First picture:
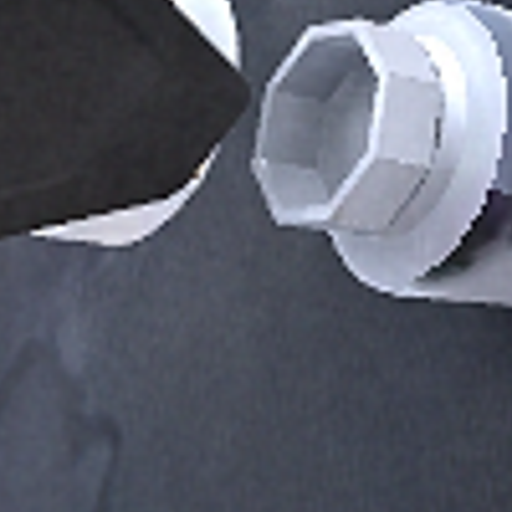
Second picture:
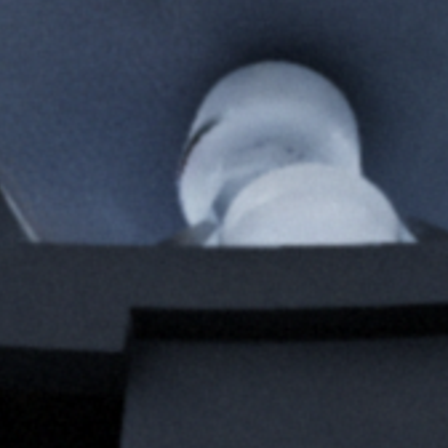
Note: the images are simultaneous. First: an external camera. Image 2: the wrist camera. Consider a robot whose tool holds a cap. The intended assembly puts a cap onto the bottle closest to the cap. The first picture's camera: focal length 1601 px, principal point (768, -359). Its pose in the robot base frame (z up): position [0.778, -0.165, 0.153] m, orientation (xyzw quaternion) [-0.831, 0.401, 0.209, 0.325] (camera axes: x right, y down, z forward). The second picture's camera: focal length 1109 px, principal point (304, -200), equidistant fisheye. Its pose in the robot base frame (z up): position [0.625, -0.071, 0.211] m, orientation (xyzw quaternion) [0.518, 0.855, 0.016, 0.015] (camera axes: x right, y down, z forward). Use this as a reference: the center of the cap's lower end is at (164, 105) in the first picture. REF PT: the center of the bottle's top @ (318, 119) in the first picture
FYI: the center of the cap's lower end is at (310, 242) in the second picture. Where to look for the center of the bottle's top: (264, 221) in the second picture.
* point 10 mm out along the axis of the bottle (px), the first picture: (238, 103)
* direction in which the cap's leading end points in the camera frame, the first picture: [0.61, 0.38, 0.69]
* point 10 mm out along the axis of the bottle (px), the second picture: (261, 248)
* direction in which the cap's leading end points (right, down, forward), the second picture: [0.00, -0.05, 1.00]
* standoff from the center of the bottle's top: 13 mm
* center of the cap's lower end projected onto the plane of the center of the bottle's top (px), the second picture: (311, 207)
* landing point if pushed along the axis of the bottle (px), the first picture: (271, 126)
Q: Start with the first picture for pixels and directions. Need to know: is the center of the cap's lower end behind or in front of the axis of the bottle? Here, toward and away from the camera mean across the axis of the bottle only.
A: behind
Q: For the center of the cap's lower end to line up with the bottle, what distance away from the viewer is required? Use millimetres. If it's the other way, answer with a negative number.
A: -8
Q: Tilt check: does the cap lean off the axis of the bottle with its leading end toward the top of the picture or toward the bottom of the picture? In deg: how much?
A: down, 1°
